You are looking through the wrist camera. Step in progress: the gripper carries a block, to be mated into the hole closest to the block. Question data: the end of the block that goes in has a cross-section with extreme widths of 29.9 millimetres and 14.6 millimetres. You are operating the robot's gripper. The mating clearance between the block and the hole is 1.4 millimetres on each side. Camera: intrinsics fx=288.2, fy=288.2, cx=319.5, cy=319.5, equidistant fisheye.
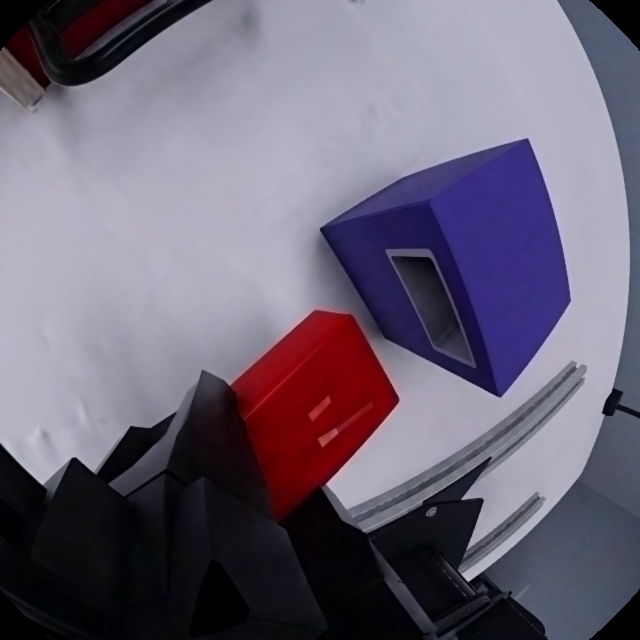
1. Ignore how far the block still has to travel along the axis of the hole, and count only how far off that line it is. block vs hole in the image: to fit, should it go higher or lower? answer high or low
low
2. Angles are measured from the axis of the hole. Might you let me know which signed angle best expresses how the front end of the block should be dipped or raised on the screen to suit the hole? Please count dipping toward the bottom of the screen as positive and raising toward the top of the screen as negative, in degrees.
+7°
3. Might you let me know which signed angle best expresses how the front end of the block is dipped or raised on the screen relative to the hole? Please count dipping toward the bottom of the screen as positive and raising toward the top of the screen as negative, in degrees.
-7°
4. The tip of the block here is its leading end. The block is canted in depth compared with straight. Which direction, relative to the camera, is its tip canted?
Away from the camera
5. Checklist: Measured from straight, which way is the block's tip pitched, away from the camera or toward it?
The tip is pitched 13° away from the camera.
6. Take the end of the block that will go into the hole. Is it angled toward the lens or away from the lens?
Away from the lens
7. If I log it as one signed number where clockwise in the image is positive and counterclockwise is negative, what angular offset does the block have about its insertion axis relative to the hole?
4°
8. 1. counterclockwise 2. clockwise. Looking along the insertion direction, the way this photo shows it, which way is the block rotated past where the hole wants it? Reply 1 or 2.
2
